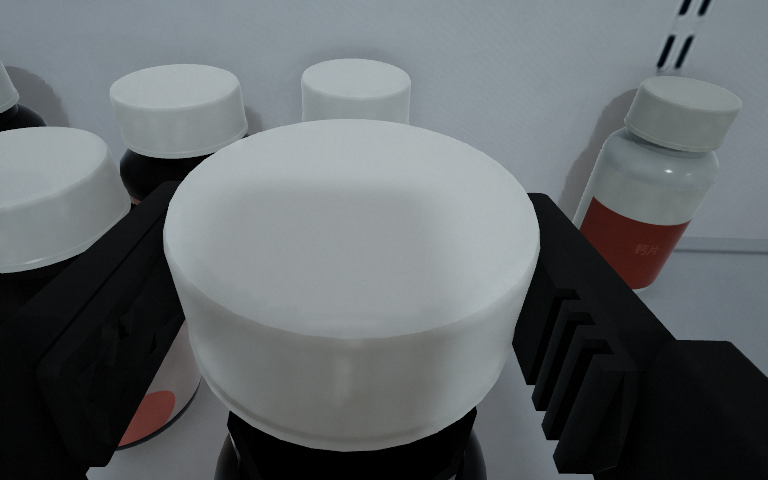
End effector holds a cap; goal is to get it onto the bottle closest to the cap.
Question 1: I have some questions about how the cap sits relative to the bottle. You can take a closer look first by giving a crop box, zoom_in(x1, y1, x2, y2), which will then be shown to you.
zoom_in(160, 50, 590, 480)
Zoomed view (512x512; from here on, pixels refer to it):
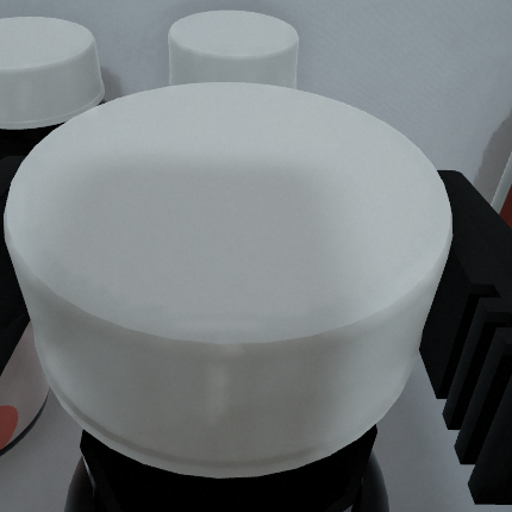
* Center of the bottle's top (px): (230, 403)
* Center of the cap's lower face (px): (232, 294)
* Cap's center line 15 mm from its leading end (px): (234, 202)
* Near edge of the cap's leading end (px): (229, 478)
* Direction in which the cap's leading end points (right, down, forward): [-0.05, 0.77, 0.64]
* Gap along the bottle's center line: 18.0 mm
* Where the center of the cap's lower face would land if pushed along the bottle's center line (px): (231, 376)
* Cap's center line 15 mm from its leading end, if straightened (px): (234, 201)
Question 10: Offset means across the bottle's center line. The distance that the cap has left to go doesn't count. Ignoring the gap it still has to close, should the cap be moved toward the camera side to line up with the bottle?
Yes
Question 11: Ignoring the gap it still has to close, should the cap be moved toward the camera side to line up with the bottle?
Yes
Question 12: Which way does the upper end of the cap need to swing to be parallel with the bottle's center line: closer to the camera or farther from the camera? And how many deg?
0°
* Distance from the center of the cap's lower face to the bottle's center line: 4.7 mm
